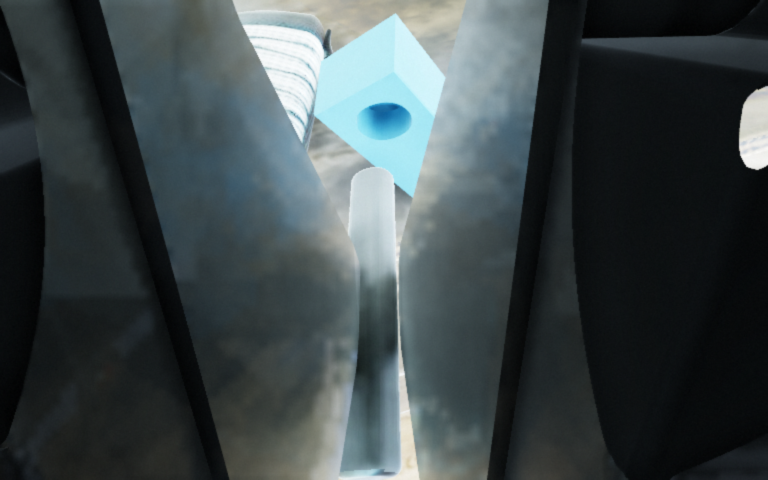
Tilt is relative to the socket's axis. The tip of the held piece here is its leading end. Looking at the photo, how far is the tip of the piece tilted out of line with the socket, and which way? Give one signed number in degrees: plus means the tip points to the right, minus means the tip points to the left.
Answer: -2°
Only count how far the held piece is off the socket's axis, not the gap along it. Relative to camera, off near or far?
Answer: Far
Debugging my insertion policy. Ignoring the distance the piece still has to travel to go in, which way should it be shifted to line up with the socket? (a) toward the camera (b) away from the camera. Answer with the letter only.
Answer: a
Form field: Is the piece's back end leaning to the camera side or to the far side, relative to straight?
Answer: The back end leans 5° to the camera side.
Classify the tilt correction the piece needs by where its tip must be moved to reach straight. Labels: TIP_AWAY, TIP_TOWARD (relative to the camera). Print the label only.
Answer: TIP_TOWARD
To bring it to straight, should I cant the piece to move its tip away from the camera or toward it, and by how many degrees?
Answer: Tip toward the camera, 5°
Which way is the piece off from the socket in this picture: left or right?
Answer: left
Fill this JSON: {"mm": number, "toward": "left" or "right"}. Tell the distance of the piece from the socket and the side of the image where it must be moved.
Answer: {"mm": 2, "toward": "right"}
